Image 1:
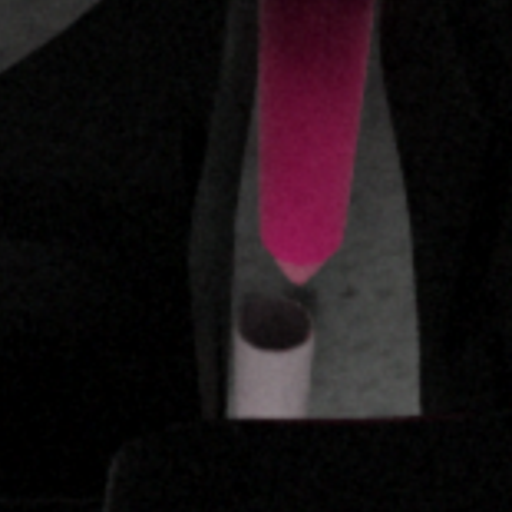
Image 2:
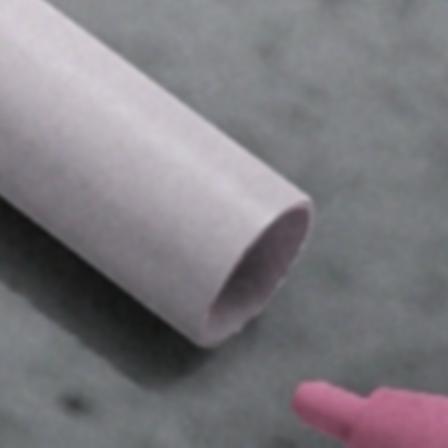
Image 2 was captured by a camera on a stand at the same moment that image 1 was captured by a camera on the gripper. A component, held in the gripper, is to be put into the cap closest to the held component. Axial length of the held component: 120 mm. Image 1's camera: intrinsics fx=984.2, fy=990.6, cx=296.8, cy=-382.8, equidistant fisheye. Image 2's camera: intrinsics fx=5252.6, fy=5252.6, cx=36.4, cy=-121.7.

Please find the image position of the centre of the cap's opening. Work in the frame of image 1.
(274, 324)

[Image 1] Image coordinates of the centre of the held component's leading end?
(298, 278)

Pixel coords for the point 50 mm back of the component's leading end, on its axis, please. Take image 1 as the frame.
(306, 154)

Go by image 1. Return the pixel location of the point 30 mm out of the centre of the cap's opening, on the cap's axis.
(278, 231)

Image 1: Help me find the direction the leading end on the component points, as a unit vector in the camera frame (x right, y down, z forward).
[-0.03, 0.89, 0.45]

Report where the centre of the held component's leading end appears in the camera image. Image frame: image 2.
(298, 396)

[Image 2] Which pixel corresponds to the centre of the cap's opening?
(257, 274)

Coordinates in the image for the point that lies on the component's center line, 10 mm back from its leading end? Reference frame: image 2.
(398, 439)

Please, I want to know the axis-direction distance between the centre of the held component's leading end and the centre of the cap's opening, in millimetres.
10.0 mm

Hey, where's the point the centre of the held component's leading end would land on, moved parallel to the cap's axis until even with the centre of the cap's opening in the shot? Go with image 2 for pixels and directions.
(210, 329)

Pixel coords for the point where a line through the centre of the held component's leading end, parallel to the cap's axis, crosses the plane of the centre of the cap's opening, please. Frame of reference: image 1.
(296, 307)

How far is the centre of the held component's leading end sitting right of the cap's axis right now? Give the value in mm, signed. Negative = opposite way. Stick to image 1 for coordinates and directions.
4.2

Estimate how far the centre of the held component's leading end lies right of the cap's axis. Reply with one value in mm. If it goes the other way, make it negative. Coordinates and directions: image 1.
4.2

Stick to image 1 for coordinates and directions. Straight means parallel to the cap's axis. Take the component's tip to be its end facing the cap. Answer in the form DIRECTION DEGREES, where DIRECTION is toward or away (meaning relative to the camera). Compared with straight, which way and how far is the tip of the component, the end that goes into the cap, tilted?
away 15

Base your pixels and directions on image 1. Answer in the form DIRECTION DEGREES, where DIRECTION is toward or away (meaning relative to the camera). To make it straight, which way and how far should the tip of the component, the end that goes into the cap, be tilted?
toward 15

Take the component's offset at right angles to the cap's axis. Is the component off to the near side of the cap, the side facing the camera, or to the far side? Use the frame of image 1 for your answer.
far

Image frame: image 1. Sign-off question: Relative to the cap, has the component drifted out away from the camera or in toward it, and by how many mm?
Out away from the camera, 4.9 mm
